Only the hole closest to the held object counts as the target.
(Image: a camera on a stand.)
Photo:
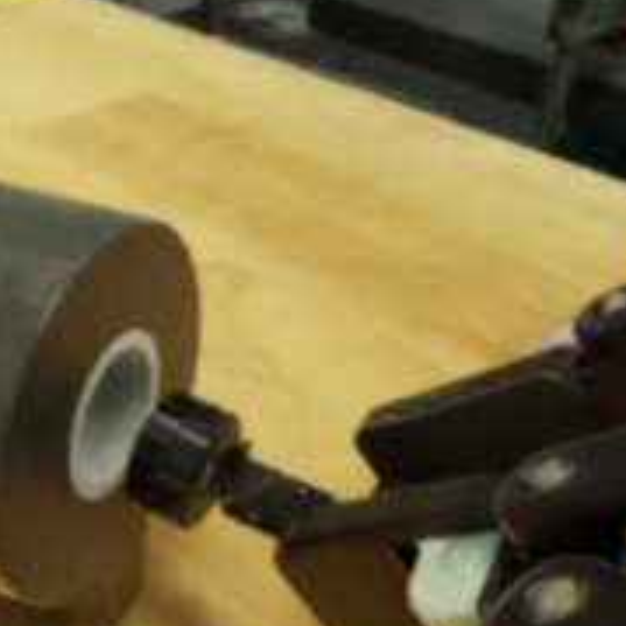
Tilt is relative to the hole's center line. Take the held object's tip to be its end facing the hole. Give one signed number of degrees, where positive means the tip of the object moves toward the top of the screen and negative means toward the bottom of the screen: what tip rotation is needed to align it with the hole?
-6
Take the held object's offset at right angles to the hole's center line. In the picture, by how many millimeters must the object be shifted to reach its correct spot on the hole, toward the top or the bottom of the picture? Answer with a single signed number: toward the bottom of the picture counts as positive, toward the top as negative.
-3.0 mm
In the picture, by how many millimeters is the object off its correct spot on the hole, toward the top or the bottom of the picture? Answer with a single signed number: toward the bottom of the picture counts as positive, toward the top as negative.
+3.0 mm
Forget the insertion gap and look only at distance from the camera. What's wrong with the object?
Too far from the camera.
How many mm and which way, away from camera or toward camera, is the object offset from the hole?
5.8 mm away from the camera.
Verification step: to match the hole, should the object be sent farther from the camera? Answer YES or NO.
NO
